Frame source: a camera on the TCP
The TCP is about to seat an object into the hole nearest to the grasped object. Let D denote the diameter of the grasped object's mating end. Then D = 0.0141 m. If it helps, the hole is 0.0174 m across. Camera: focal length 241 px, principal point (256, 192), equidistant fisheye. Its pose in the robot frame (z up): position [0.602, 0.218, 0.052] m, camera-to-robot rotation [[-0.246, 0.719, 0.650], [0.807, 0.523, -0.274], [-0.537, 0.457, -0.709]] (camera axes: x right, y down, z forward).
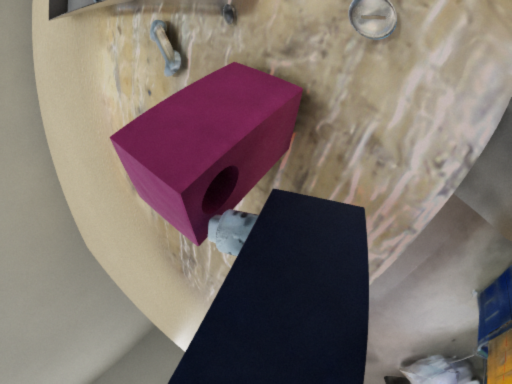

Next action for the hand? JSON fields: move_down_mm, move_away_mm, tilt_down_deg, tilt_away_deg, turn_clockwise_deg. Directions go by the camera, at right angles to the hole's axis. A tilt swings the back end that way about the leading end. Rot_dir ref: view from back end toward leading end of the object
{"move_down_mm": -11.1, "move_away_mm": -4.9, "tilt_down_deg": 21, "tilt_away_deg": 2, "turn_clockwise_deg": 0}
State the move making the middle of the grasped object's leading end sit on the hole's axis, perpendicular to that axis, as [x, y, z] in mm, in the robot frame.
[-10.7, -0.2, -5.7]
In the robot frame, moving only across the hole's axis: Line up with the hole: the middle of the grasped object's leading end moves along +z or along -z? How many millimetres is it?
6 mm -z
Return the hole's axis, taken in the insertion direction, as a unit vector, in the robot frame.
[0.01, -1.00, 0.00]
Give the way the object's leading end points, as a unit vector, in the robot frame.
[0.26, -0.93, 0.27]
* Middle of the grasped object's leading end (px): (211, 227)
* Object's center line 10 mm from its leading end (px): (241, 234)
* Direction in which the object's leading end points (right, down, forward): [-0.96, -0.18, 0.23]
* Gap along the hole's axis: 3 mm
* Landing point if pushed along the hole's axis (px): (205, 222)
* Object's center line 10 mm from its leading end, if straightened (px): (236, 245)
